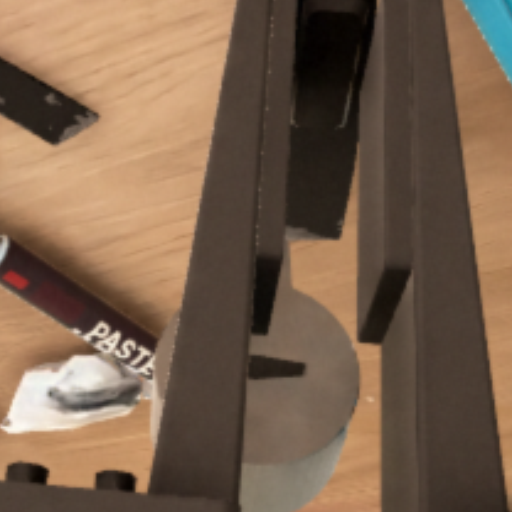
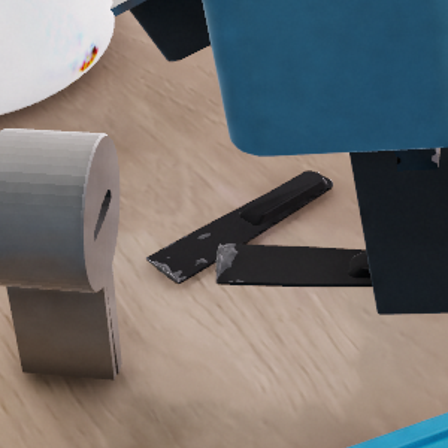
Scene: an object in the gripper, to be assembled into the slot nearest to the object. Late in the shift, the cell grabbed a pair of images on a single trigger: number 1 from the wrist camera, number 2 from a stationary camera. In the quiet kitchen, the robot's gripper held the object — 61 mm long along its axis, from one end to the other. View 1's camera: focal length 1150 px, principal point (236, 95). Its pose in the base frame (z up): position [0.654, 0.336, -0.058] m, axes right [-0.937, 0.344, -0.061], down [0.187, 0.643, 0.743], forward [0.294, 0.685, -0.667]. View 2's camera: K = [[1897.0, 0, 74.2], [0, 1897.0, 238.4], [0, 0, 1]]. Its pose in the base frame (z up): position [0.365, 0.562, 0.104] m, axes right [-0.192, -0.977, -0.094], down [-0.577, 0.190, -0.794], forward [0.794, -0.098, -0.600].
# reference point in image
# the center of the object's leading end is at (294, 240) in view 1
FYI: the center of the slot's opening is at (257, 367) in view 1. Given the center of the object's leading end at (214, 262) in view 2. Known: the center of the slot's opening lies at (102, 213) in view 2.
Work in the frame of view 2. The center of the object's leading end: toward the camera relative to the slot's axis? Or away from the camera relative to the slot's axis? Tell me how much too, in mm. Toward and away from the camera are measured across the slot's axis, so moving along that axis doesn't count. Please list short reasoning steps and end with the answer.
View 2: leading end at (214, 262), slot at (102, 213)
View 1: leading end at (294, 240), slot at (257, 367)
Let g be the gap along the axis, d the offset away from view 2's camera, and s the offset downward in view 2
s ≈ 9.8 mm
In view 2 it looks 26.8 mm out along the axis: 0.97 g + 0.22 d = 26.8
In view 1 it looks 2.3 mm across the axis (right is positive): -0.85 d + 0.52 s = 2.3
Solving: g = 26.9 mm, d = 3.3 mm
Answer: away, 3.3 mm
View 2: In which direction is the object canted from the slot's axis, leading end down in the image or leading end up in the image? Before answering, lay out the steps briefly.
Leading end at (214, 262)
30 mm back along its center line: (343, 266)
If it were straight, that would be at (343, 271)
The difference has a component of 5.9 px up in the image
At about 4.36 px/mm, that's 5.9 / 4.36 = 1.4 mm
Its rear end leans asin(1.4 / 30) = 3° that way, so its leading end points down in the image
Answer: down
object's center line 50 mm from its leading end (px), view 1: (330, 45)
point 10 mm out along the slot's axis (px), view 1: (262, 339)
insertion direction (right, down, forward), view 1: [-0.07, 0.66, 0.75]
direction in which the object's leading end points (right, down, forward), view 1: [-0.06, 0.63, 0.78]
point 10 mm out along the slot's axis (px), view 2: (144, 216)
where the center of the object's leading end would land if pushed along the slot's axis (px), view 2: (102, 255)
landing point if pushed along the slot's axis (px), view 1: (278, 321)
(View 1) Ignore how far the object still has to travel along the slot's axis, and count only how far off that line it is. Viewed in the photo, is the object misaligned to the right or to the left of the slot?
Right
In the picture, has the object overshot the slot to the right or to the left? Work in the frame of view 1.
It has overshot to the right.
